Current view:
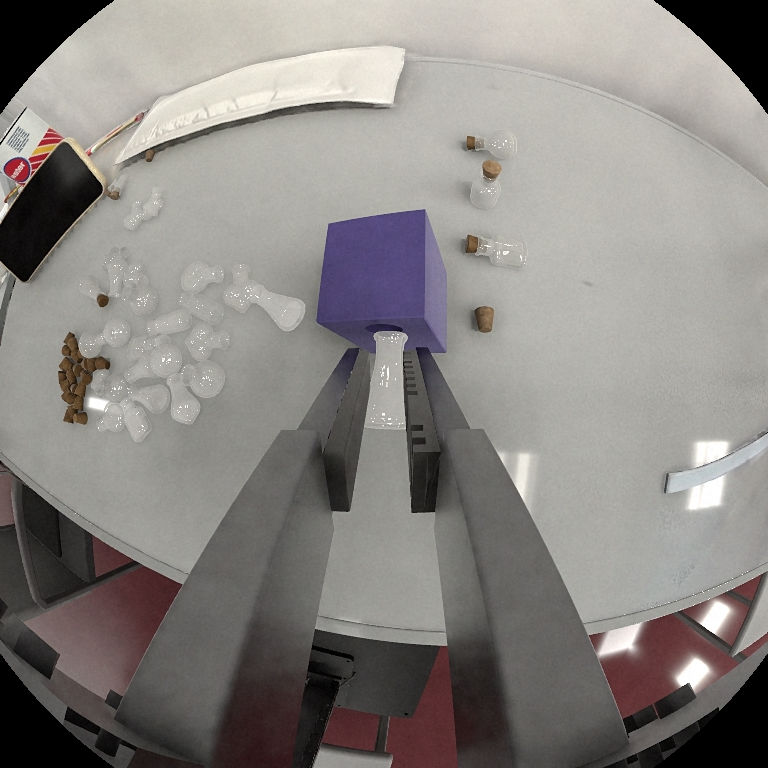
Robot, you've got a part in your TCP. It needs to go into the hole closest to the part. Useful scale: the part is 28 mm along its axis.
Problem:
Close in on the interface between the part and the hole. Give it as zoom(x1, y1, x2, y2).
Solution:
zoom(310, 280, 490, 460)
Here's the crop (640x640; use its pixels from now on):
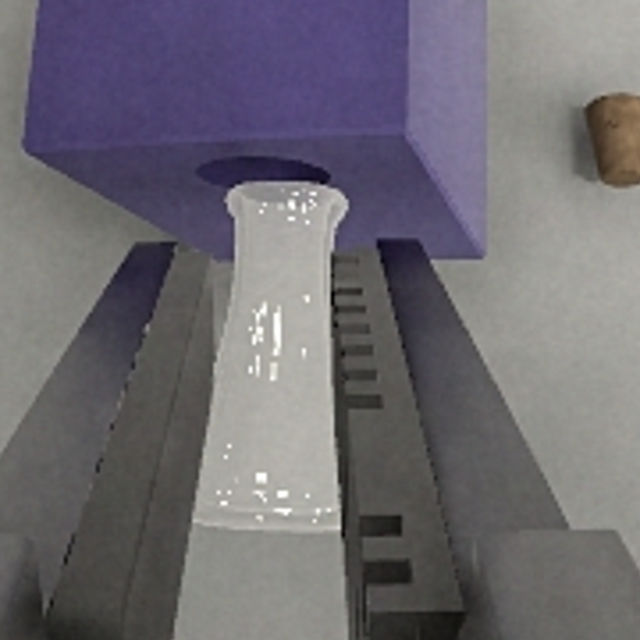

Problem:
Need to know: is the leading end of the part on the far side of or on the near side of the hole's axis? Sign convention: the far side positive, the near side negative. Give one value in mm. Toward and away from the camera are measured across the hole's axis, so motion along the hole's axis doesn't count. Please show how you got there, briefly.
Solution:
Leading end at (287, 192), hole at (262, 175)
Gap along the axis ≈ 2.5 mm
Pushed straight in, it lands at (288, 164)
Its miss has a component of 12.4 px to the near side
Scale that way ≈ 3.07 px/mm
Offset = 12.4 / 3.07 = 4.0 mm
Answer: -4.0

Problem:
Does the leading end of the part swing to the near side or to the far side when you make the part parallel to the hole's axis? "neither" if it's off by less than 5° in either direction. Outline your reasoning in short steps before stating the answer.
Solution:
If it were straight, the part would be seen about 75° from end-on
It's seen about 76° from end-on
Its rear end leans 76 - 75 = 1° to the far side, so its leading end points to the near side
Answer: neither
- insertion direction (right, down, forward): [0.05, -0.99, 0.10]
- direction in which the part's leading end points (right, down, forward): [0.05, -0.99, 0.10]
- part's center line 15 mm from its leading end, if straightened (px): (278, 367)
